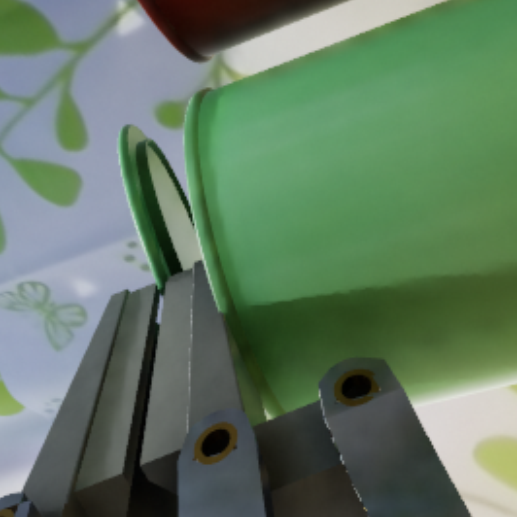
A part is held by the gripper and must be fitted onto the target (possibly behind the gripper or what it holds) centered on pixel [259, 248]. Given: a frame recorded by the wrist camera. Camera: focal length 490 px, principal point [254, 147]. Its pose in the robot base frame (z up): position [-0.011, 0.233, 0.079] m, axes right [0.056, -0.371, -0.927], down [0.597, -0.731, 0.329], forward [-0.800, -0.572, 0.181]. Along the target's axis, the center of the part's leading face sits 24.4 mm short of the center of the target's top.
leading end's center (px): [191, 240]
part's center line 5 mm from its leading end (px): [177, 246]
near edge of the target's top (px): [205, 274]
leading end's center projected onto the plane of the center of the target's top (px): [258, 218]

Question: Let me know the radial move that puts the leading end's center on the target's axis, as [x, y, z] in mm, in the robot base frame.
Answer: [13.9, 0.9, 0.0]

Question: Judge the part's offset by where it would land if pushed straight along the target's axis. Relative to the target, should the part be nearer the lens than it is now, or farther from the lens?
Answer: Nearer

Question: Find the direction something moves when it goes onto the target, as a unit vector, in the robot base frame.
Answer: [0.00, 0.00, -1.00]

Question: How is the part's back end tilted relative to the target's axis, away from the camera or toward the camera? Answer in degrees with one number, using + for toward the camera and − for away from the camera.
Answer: 13

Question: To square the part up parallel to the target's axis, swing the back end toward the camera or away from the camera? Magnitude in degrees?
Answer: away, 13°

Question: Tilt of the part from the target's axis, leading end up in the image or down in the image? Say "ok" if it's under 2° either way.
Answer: up
